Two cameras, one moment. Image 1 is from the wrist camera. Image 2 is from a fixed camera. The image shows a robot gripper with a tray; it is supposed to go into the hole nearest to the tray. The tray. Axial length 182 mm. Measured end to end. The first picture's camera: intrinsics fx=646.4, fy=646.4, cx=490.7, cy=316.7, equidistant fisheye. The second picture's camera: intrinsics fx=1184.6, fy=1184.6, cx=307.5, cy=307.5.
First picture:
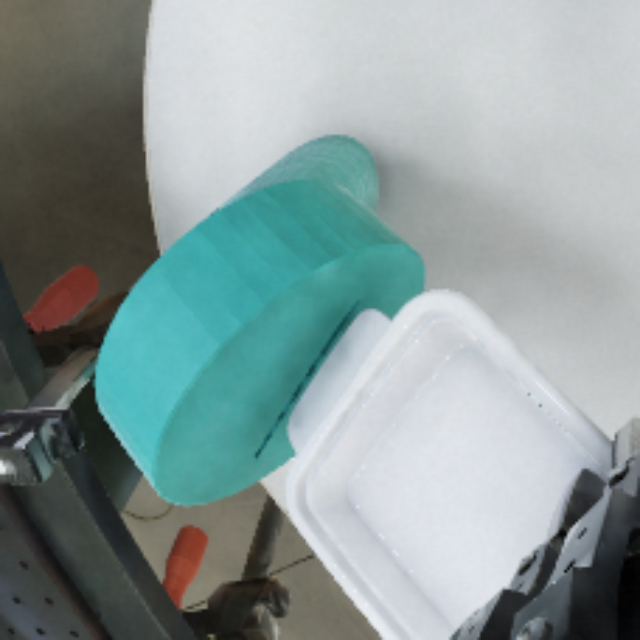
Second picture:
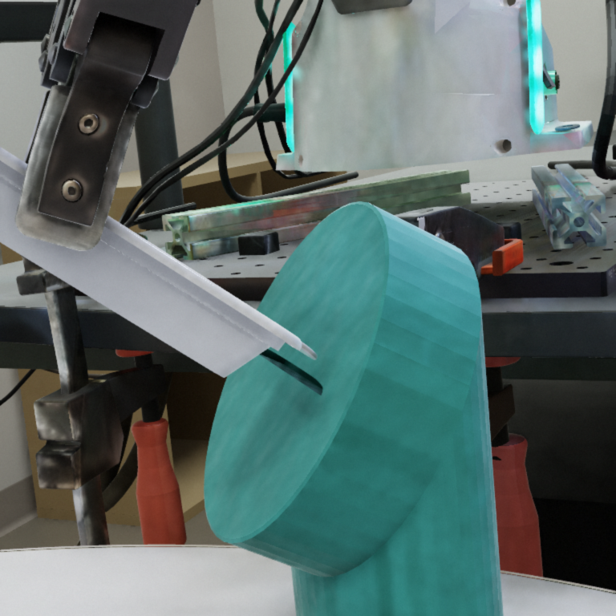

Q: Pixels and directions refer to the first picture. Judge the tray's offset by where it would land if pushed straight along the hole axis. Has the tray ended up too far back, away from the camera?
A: No
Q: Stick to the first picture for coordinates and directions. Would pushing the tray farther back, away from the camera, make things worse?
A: No
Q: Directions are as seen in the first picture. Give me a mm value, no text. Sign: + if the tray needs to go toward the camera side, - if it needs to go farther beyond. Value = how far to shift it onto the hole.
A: -16
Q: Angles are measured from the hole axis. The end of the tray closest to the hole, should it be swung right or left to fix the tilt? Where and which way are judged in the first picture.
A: It should be swung left.
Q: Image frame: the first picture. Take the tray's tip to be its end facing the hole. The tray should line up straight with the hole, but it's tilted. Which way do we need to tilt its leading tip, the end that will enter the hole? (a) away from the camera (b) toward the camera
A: b
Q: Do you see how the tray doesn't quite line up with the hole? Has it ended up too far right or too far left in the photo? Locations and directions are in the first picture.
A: It's ended up too far right.
